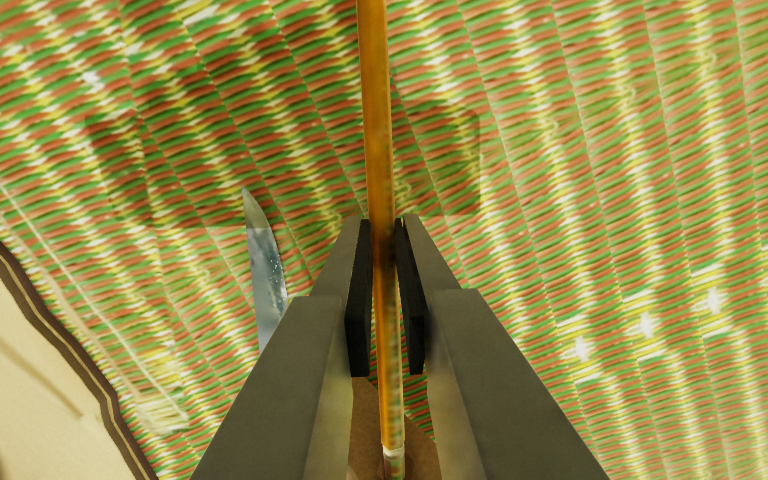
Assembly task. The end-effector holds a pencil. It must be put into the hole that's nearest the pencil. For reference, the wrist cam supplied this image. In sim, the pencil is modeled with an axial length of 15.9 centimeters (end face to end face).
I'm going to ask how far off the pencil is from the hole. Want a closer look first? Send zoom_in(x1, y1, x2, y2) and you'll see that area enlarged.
zoom_in(330, 380, 430, 480)
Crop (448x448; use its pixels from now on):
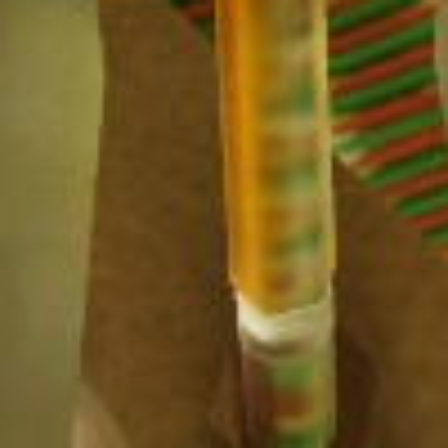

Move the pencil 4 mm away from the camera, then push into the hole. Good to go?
Not yet. Tilt the pencil's back end 3° toward the camera, pivoting on its leading end. Then make that move, and slide it straight in.

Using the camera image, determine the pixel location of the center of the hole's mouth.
(295, 391)

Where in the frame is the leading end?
(291, 430)

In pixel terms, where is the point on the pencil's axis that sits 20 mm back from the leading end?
(280, 199)

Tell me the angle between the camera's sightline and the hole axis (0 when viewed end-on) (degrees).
38

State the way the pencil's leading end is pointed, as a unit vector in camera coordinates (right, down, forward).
[0.05, 0.99, 0.16]

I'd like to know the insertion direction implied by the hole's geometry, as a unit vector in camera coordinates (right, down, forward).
[0.04, 0.98, 0.21]

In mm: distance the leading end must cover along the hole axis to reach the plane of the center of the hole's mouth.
2 mm

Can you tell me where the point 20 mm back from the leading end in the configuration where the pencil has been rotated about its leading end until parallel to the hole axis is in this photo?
(281, 211)
